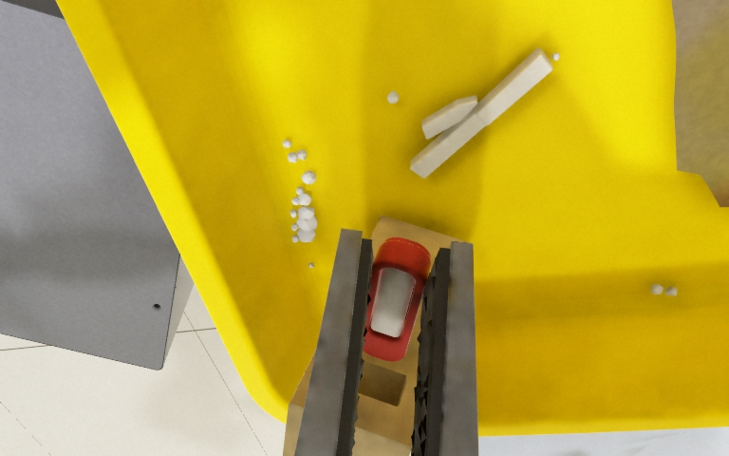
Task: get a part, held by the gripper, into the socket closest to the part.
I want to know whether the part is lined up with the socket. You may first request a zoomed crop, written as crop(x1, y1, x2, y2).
crop(270, 216, 510, 456)
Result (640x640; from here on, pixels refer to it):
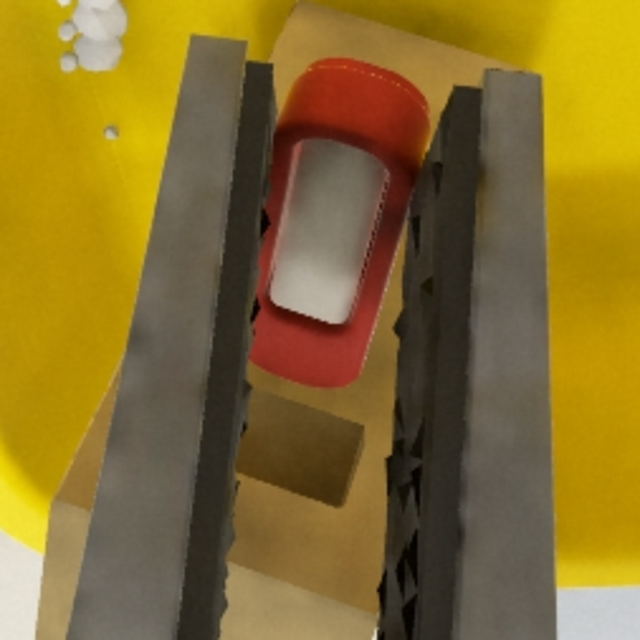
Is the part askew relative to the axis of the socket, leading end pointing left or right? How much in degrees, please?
Right, 0.2°
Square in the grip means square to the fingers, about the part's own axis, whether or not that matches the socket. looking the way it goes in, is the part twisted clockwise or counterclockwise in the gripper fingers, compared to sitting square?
clockwise
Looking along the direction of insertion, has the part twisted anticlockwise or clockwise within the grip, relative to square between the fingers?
clockwise
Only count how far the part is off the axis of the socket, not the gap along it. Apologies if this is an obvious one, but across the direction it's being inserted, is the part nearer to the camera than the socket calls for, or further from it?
further
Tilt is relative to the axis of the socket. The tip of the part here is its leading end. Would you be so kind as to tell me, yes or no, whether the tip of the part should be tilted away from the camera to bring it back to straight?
No
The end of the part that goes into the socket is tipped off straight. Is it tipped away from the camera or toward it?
away
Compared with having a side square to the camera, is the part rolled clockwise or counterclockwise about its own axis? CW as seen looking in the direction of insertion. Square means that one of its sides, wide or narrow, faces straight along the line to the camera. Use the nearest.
Clockwise
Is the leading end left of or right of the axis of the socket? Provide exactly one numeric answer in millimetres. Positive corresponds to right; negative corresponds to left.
-0.5
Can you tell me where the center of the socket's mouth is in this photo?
(283, 442)
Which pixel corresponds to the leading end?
(300, 350)
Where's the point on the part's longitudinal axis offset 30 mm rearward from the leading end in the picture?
(345, 161)
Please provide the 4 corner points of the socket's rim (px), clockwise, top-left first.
(226, 377), (370, 427), (343, 510), (193, 457)
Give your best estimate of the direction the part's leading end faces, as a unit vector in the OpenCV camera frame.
[-0.10, 0.64, 0.76]
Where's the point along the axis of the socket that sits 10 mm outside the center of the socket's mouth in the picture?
(299, 377)
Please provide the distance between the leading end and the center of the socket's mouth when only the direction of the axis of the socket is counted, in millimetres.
11.8 mm
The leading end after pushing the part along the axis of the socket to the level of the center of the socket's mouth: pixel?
(281, 426)
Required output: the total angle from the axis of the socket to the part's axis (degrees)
8.9°
